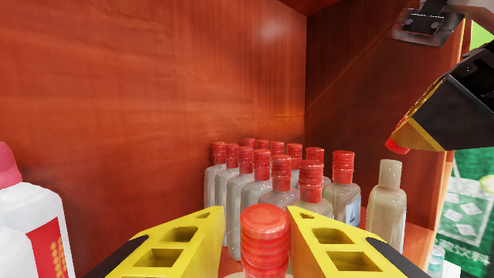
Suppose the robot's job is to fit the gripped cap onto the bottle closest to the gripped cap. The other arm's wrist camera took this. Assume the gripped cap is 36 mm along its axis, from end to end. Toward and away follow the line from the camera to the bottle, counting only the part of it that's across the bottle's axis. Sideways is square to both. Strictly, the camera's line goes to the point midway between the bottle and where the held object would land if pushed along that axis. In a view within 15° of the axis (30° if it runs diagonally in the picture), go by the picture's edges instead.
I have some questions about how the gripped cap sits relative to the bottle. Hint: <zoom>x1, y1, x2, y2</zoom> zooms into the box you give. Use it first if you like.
<zoom>340, 110, 440, 210</zoom>
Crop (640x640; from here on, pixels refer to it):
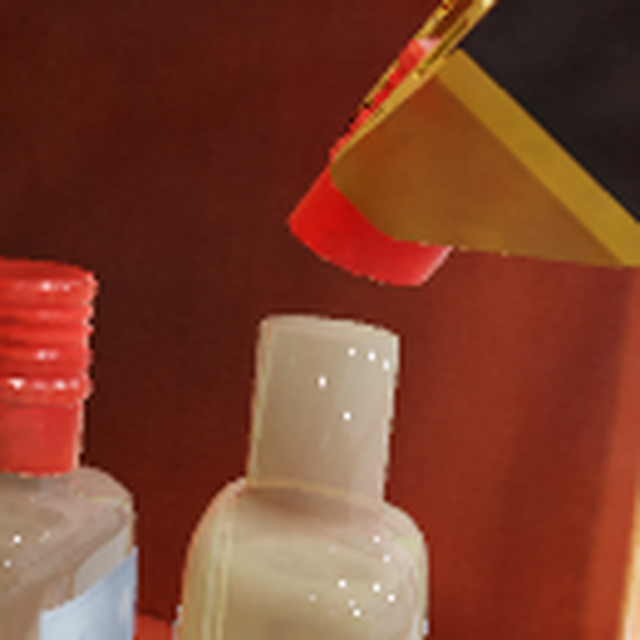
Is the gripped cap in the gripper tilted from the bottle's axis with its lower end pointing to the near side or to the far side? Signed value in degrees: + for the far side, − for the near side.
14
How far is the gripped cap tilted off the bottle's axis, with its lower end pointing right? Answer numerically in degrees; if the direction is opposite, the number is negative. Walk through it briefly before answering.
Lower end at (354, 249)
10 mm back along its center line: (390, 203)
If it were straight, that would be at (359, 193)
The difference has a component of 31.1 px right
At about 7.7 px/mm, that's 31.1 / 7.7 = 4.0 mm
Its tail end leans asin(4.0 / 10) = 24° that way, so its lower end points left
So: -24
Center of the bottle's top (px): (327, 330)
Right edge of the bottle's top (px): (400, 338)
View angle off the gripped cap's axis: 69°
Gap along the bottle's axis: 12.8 mm
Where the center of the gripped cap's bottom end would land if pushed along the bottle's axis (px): (347, 319)
